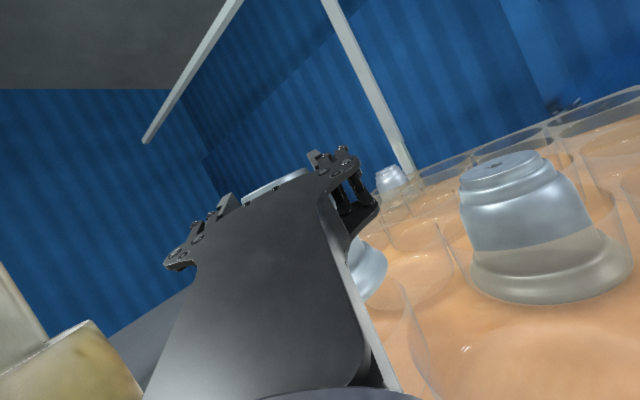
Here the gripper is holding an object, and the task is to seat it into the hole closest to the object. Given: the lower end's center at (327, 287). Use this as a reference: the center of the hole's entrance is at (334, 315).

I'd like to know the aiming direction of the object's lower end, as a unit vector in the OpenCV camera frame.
[0.45, 0.89, 0.09]

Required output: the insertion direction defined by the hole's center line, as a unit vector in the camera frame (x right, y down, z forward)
[0.45, 0.89, 0.08]

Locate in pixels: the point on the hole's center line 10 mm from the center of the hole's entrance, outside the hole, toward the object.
(327, 303)

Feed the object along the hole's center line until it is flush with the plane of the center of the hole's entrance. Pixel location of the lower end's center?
(337, 307)

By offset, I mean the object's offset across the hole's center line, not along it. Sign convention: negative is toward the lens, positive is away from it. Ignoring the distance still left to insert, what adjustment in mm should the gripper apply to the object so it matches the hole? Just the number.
-7

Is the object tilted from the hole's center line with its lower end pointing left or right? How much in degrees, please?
Left, 0.1 degrees
